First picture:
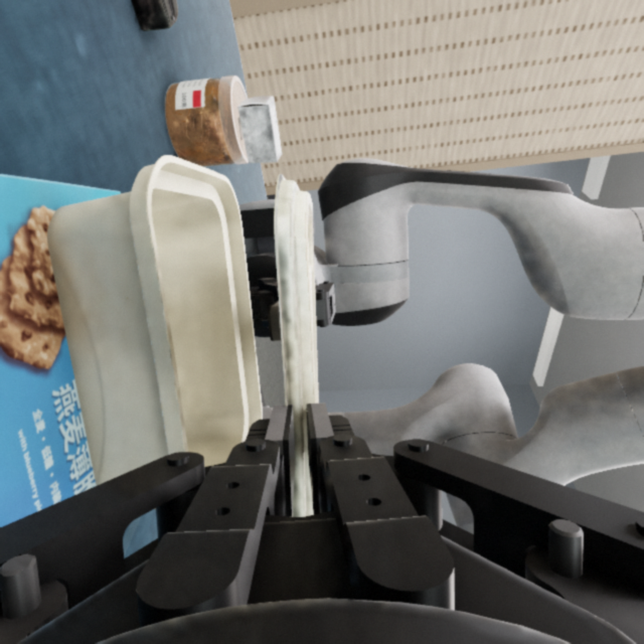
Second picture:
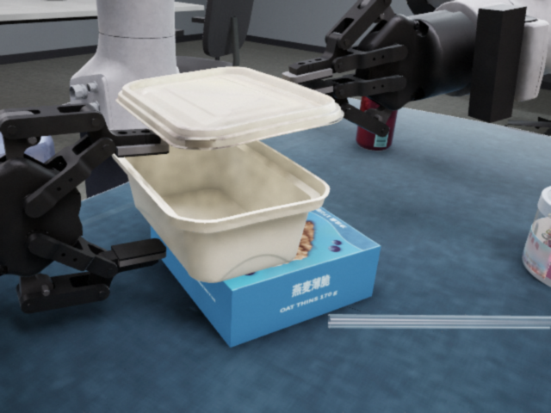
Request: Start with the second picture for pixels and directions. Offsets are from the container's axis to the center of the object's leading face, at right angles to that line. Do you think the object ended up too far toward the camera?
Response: No
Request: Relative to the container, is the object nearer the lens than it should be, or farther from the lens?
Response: Farther
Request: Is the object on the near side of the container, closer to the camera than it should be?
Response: No
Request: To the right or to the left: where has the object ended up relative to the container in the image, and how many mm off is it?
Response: To the right, 7.0 mm
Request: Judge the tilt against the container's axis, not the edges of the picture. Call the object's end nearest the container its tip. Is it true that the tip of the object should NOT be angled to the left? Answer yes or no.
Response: no
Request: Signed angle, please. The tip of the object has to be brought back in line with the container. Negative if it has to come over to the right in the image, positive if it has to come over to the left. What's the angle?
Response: 6°
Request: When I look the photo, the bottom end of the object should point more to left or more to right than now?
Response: left
